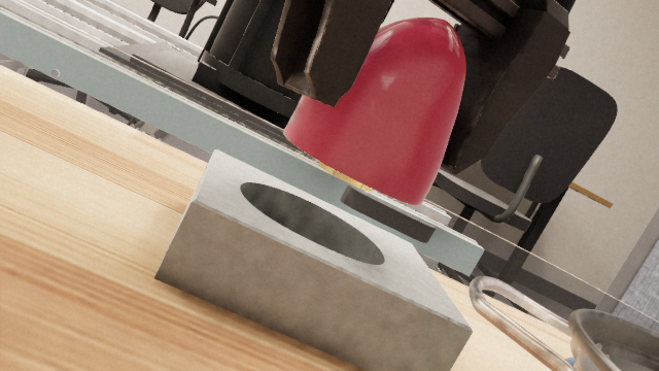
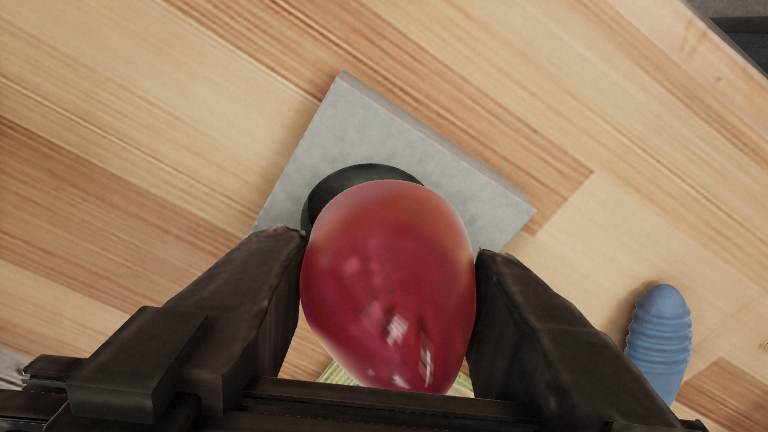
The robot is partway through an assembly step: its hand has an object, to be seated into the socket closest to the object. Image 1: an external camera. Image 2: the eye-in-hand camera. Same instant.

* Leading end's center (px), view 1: (352, 167)
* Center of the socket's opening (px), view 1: (313, 221)
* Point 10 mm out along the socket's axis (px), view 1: (330, 188)
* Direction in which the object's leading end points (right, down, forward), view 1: [-0.46, 0.87, 0.17]
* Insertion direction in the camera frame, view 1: [-0.46, 0.87, 0.16]
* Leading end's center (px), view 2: (388, 250)
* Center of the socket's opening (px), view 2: (370, 228)
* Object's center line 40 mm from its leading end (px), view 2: (385, 369)
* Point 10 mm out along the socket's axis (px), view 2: (368, 244)
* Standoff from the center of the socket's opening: 16.8 mm
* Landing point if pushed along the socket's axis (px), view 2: (388, 222)
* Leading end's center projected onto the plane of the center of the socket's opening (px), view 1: (323, 221)

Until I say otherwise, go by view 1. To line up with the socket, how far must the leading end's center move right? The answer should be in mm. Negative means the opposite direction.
-2.5

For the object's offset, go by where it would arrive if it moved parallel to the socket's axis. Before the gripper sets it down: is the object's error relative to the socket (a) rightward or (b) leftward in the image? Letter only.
a

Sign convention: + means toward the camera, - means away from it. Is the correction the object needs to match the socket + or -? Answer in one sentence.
The correction is +.

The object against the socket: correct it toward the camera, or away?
toward the camera

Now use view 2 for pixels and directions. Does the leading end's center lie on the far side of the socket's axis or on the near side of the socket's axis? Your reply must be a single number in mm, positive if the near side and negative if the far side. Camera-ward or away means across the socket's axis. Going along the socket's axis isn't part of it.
+2.6

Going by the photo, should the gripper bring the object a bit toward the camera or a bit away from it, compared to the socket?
A bit away from the camera, 2.6 mm.

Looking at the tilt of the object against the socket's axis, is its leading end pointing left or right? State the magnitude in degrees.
Right, 1°

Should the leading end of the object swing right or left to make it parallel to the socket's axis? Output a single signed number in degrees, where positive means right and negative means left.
-1
